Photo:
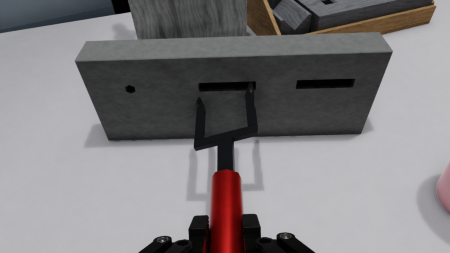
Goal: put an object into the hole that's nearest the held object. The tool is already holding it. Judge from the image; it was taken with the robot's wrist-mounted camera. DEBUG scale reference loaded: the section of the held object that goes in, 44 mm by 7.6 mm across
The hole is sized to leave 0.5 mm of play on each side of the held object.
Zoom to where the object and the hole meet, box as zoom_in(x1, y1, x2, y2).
zoom_in(70, 13, 310, 253)
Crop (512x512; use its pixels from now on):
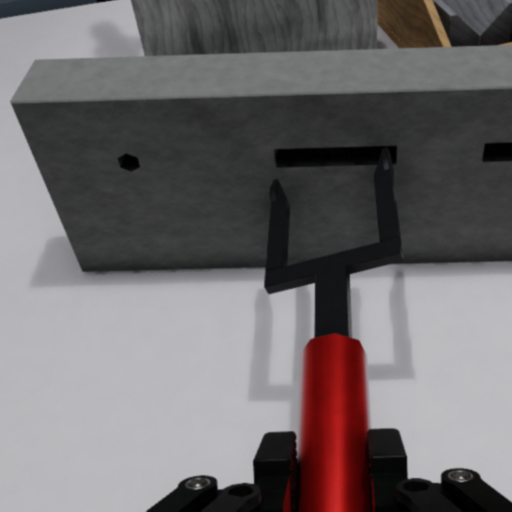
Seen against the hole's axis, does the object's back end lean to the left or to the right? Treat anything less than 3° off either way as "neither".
neither
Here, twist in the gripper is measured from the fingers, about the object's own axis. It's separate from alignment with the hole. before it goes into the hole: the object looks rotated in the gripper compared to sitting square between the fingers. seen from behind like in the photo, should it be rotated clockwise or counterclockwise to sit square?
clockwise
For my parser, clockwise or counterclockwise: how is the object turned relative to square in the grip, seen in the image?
counterclockwise
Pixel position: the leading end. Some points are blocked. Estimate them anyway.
(330, 167)
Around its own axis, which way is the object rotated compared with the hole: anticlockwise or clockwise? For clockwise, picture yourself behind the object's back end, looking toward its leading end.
anticlockwise
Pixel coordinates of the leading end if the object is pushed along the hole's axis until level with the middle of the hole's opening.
(330, 156)
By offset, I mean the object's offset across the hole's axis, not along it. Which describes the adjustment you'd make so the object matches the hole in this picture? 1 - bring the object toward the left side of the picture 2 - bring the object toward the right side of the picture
2
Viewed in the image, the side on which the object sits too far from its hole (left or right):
Left
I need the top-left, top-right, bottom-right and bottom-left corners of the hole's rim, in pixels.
(273, 149), (397, 145), (396, 164), (275, 167)
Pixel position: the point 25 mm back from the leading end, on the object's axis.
(331, 213)
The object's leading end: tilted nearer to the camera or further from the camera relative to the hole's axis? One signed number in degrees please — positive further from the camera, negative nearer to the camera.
1
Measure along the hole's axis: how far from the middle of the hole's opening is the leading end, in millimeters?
7 mm
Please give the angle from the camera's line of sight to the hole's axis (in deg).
37°
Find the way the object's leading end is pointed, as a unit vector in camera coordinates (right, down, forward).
[-0.01, -0.69, 0.72]
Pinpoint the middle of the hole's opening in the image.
(335, 156)
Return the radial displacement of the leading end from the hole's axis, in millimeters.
2 mm
